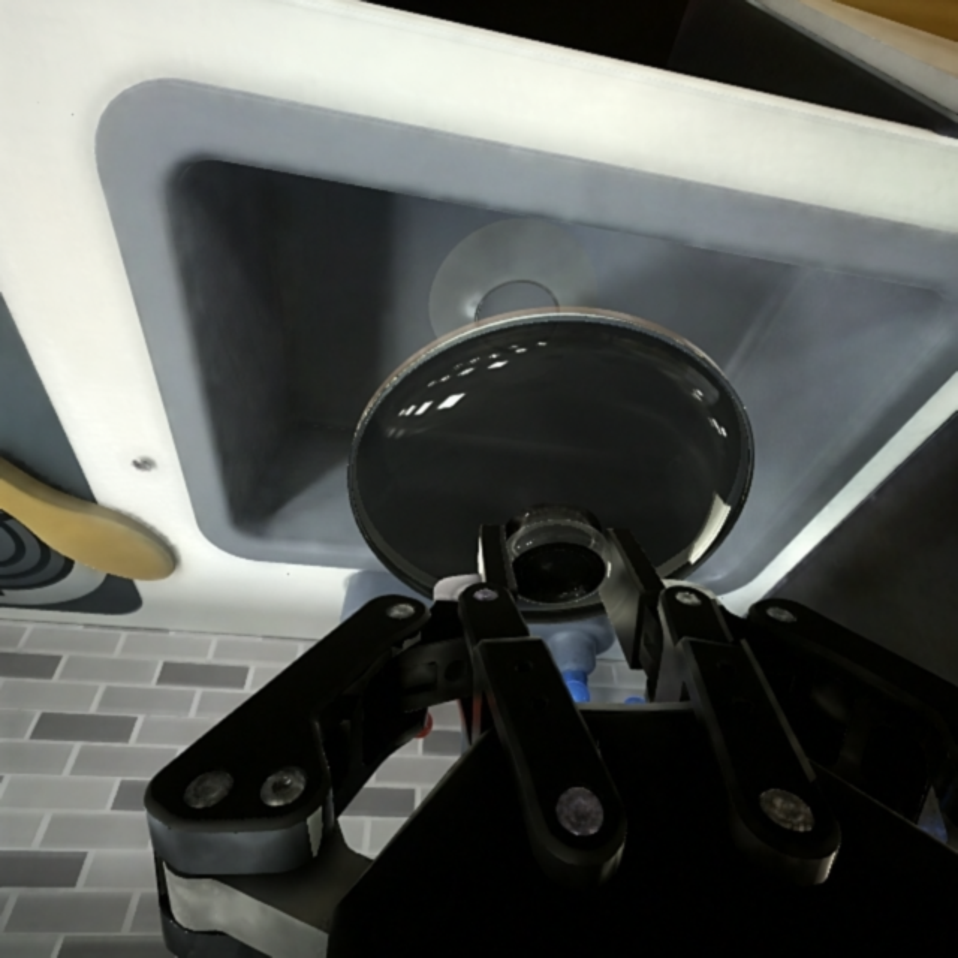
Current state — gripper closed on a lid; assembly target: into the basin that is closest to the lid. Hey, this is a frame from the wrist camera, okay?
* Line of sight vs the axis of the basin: 45°
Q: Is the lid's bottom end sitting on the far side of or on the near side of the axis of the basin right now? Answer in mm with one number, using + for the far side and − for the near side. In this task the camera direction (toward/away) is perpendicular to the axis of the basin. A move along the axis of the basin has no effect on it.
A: -6.3
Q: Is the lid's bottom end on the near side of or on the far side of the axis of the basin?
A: Near side
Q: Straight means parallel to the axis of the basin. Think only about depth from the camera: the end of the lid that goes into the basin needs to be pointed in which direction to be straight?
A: Toward the camera
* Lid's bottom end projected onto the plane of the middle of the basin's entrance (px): x=538, y=429
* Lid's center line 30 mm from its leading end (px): x=554, y=559
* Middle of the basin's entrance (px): x=538, y=442
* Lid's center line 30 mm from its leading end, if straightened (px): x=555, y=565
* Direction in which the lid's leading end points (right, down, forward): [0.00, -0.68, 0.74]
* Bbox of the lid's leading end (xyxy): [351, 306, 746, 601]
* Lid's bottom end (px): x=545, y=487
